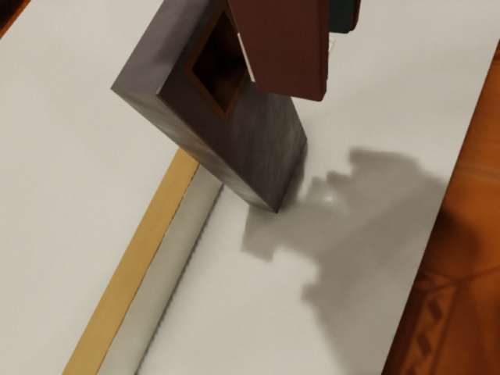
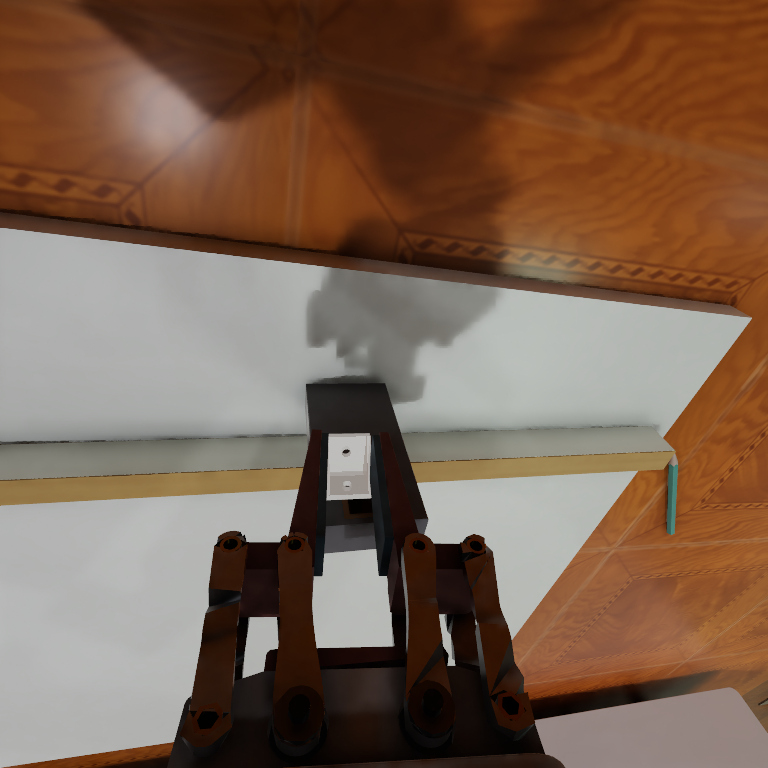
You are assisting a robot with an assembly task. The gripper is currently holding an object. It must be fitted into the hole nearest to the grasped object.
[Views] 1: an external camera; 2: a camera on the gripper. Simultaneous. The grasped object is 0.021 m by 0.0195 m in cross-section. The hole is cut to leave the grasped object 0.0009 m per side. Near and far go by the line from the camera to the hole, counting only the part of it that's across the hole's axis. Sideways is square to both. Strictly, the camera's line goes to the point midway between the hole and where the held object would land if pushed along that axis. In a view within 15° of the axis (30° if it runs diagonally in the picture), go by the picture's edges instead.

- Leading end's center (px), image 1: [258, 34]
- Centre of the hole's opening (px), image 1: [224, 65]
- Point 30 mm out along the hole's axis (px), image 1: [310, 69]
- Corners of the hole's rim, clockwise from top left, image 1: [223, 9], [250, 61], [225, 113], [191, 69]
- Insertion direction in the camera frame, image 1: [-0.84, -0.25, 0.48]
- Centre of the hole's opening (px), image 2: [370, 494]
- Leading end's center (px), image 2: [346, 485]
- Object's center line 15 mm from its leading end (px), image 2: [348, 458]
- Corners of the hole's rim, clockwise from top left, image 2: [344, 478], [389, 476], [398, 510], [349, 514]
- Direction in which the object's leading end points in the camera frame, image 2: [-0.11, 0.90, 0.42]
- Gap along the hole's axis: 7.7 mm
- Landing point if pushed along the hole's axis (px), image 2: [345, 496]
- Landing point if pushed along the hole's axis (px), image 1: [239, 35]
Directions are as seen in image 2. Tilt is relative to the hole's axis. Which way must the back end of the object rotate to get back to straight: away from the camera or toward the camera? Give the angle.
Toward the camera, 11°
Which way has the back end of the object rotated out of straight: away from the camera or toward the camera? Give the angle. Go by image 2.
Away from the camera, 11°
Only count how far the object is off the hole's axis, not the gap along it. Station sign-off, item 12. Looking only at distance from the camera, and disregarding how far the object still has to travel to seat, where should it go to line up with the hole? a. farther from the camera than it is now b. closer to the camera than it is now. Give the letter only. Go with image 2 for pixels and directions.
a
